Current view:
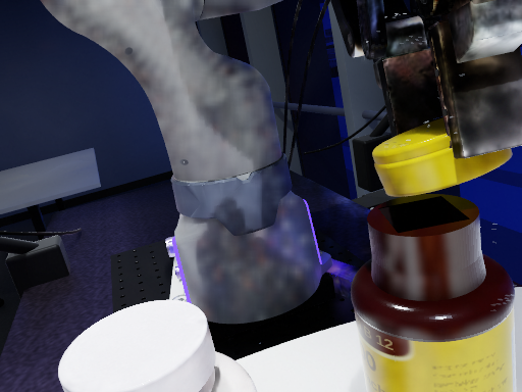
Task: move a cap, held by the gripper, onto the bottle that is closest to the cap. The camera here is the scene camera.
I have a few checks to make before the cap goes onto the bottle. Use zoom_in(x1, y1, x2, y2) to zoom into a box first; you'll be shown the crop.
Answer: zoom_in(242, 60, 522, 340)
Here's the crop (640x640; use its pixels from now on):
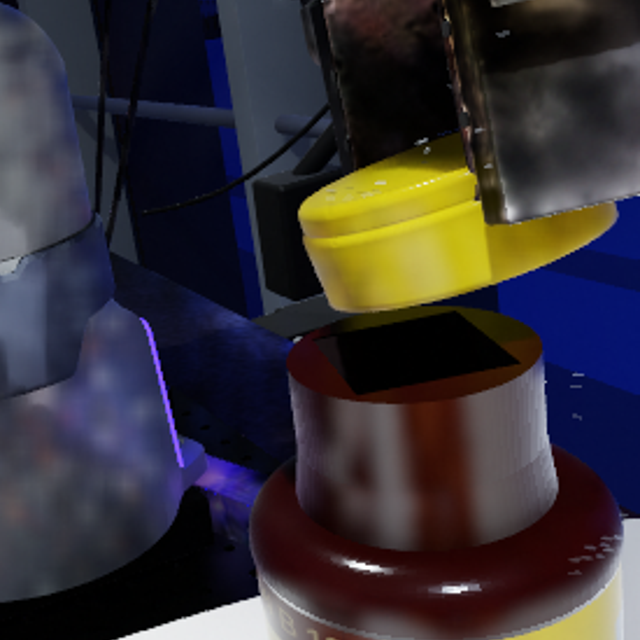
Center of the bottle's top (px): (409, 350)
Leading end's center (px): (465, 256)
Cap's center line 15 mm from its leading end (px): (431, 157)
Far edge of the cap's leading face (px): (463, 228)
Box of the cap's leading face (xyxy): [328, 203, 618, 312]
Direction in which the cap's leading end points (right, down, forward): [0.37, 0.92, 0.13]
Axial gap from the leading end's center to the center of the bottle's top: 7.5 mm
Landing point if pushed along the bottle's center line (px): (469, 305)

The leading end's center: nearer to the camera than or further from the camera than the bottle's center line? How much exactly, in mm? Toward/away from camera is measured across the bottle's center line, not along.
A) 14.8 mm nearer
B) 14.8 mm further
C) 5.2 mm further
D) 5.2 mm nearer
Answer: B

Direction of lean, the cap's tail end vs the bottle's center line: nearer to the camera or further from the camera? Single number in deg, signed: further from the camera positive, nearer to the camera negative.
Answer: +6

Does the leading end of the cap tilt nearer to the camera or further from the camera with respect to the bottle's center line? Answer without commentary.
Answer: Nearer

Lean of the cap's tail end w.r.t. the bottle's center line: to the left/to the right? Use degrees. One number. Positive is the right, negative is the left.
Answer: -13

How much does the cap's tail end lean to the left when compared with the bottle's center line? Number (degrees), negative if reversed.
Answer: +13

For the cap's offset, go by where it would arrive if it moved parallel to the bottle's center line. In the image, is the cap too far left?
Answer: No
